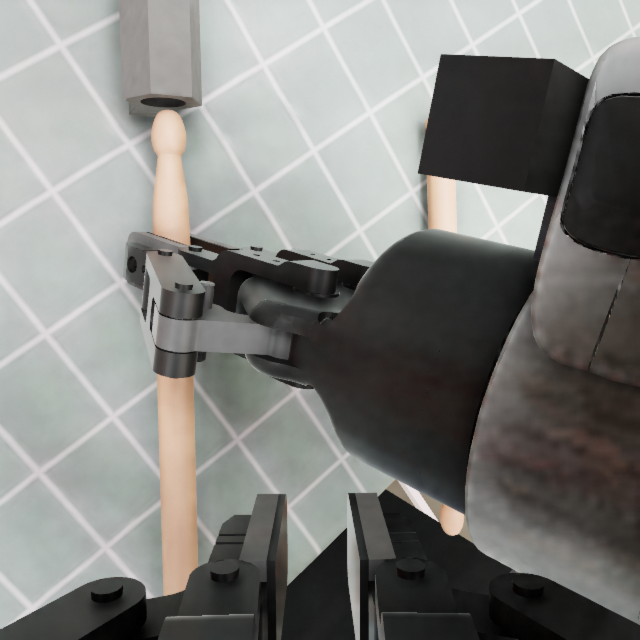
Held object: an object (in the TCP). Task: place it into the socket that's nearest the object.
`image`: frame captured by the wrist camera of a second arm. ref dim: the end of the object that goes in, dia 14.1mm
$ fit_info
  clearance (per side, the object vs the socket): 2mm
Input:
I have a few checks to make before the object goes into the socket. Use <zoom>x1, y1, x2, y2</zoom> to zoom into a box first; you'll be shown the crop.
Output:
<zoom>60, 40, 260, 240</zoom>
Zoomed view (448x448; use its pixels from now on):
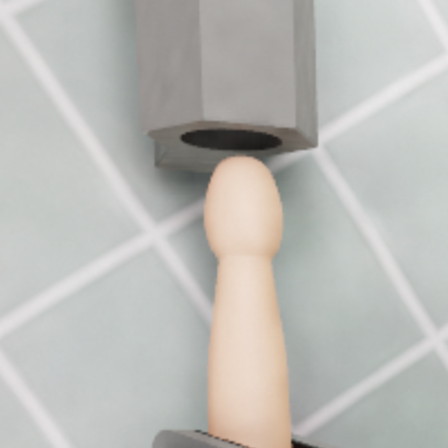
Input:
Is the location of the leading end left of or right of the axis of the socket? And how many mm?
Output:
1.8 mm right
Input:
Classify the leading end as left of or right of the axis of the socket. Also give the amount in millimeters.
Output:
1.8 mm right
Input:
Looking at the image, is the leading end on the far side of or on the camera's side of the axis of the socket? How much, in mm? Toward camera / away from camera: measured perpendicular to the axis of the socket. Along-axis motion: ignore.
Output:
2.5 mm to the camera's side
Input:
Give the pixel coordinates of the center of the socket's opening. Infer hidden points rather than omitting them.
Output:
x=231, y=140
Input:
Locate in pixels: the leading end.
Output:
x=242, y=157
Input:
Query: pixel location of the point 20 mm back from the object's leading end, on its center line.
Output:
x=245, y=270
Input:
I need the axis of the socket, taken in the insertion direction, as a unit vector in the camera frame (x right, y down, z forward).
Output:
[-0.01, -0.99, -0.10]
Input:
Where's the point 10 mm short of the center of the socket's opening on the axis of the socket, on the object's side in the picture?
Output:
x=233, y=196
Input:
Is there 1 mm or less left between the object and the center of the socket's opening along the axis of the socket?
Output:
No
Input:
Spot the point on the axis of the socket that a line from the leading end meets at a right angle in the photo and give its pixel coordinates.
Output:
x=232, y=160
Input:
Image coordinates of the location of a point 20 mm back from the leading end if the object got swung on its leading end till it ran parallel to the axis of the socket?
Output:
x=245, y=270
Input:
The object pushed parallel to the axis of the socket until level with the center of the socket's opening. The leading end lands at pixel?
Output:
x=241, y=137
